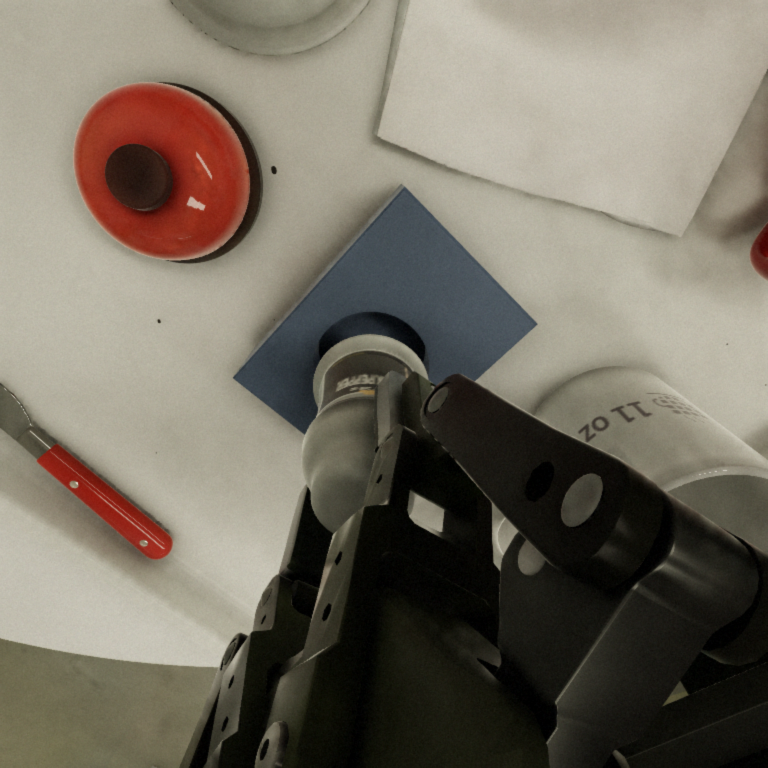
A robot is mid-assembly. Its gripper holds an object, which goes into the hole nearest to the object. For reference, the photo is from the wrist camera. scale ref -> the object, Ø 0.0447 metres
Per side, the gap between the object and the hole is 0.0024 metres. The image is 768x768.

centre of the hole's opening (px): (371, 368)
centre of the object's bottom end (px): (371, 387)
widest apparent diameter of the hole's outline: 117 px
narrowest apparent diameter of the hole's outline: 108 px
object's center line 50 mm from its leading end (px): (365, 462)
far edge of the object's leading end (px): (368, 436)
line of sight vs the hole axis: 21 degrees
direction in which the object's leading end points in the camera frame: [0.01, -0.45, 0.89]
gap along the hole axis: 0.0200 m
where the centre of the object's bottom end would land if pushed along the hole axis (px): (372, 368)
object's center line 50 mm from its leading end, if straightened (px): (368, 453)

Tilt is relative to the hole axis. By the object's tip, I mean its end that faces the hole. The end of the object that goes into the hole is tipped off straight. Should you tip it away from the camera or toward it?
away

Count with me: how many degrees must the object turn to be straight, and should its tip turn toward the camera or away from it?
4 degrees, away from the camera.

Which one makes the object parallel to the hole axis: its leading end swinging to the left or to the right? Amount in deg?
left, 1 degree
